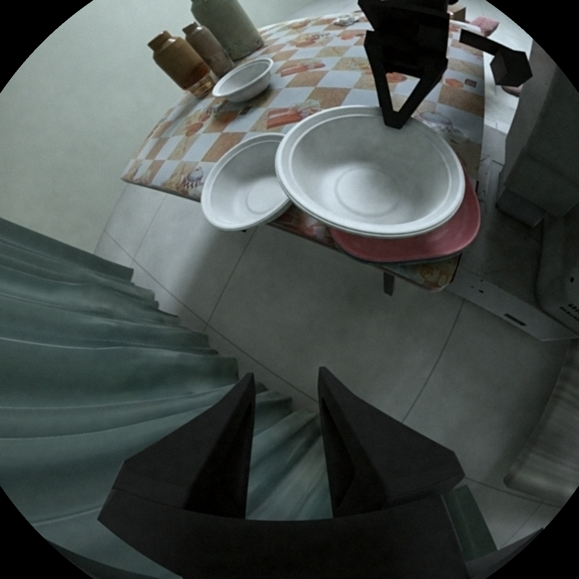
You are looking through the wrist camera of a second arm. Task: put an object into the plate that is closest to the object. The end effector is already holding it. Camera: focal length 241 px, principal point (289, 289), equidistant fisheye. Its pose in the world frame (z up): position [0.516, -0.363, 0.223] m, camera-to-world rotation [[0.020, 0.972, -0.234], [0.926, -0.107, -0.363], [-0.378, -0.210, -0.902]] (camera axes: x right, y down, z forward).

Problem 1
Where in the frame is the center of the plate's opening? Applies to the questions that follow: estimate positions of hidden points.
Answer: (399, 184)
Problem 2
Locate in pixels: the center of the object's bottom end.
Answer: (368, 189)
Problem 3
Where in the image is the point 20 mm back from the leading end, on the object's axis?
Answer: (370, 173)
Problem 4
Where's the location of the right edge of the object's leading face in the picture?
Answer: (413, 194)
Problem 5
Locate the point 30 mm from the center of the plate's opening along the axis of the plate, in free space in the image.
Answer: (399, 163)
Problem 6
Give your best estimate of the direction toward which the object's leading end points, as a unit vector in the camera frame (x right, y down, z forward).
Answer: [0.19, 0.29, 0.94]
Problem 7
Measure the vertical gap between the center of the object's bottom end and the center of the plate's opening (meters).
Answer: 0.0155
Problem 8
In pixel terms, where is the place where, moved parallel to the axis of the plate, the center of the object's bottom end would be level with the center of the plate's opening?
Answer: (370, 199)
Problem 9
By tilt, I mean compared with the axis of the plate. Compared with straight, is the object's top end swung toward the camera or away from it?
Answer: The top end is swung away from the camera.
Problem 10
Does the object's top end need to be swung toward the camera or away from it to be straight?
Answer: The top end needs to be swung toward the camera.
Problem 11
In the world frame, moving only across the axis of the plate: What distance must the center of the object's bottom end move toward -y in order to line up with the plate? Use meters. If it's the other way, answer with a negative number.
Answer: -0.0296
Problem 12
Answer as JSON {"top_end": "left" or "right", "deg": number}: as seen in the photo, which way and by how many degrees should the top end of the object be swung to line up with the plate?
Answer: {"top_end": "left", "deg": 11}
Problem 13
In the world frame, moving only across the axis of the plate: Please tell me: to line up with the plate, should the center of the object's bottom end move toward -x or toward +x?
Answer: -x
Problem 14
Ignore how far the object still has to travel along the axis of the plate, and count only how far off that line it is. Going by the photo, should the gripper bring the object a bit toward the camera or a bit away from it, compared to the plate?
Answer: A bit away from the camera, 16.1 mm.
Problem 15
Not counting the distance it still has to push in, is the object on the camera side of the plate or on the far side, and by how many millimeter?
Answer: On the camera side, 16.1 mm.
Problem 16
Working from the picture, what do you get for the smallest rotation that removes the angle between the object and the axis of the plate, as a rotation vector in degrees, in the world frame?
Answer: [11, 4, 0]
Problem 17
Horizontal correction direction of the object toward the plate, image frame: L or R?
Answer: R
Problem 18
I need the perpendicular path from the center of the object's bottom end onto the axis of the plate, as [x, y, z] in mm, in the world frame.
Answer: [-11.9, 29.6, 0.0]
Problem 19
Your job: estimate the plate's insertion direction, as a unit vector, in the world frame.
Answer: [0.00, 0.00, -1.00]
